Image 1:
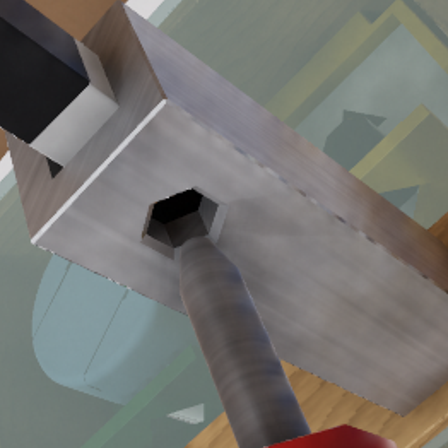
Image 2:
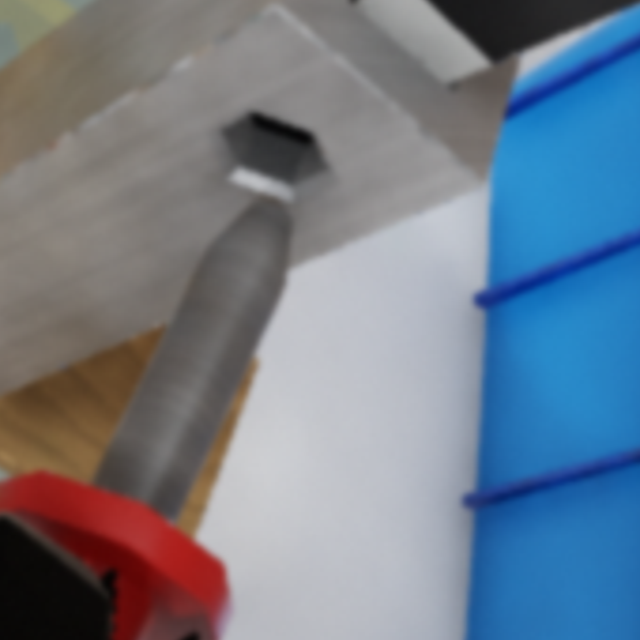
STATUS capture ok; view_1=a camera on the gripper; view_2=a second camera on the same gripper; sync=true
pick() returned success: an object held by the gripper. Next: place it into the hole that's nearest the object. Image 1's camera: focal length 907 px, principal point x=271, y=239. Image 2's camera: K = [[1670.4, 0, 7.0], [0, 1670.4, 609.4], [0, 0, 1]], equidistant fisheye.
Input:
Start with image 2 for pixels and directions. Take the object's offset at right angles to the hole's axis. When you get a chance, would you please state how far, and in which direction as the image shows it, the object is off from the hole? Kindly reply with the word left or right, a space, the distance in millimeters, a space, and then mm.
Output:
right 1.4 mm
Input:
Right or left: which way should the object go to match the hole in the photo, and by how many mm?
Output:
Left, 1.4 mm
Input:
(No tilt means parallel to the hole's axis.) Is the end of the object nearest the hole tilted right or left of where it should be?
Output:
right
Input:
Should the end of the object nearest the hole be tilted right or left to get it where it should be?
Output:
left
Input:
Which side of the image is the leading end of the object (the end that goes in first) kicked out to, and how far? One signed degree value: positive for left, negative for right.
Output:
-4°
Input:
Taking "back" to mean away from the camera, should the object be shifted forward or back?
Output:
back
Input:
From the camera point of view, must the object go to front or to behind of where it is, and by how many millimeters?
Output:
To behind, 0.8 mm
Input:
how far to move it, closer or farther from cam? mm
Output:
farther, 0.8 mm
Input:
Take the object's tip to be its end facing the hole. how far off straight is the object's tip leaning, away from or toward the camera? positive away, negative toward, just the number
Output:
-2°
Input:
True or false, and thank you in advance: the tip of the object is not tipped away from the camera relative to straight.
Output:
True
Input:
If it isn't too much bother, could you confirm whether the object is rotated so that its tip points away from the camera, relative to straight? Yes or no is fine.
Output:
No
